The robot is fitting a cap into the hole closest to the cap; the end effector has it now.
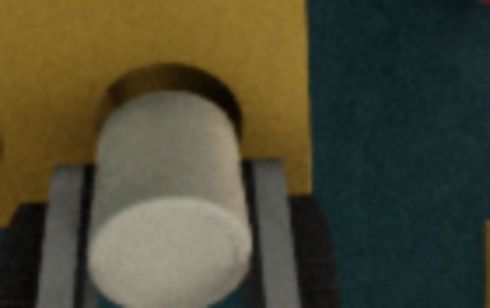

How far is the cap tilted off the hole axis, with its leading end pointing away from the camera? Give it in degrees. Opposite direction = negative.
-1
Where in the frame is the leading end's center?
[167, 146]
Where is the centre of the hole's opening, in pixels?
[169, 125]
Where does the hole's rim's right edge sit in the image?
[243, 130]
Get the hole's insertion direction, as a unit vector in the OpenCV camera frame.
[-0.03, -0.44, 0.90]
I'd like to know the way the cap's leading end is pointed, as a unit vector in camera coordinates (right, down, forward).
[-0.10, -0.46, 0.88]
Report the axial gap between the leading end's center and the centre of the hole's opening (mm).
6.2
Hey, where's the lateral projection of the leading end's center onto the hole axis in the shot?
[167, 146]
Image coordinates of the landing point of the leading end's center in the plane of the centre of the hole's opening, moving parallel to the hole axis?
[168, 125]
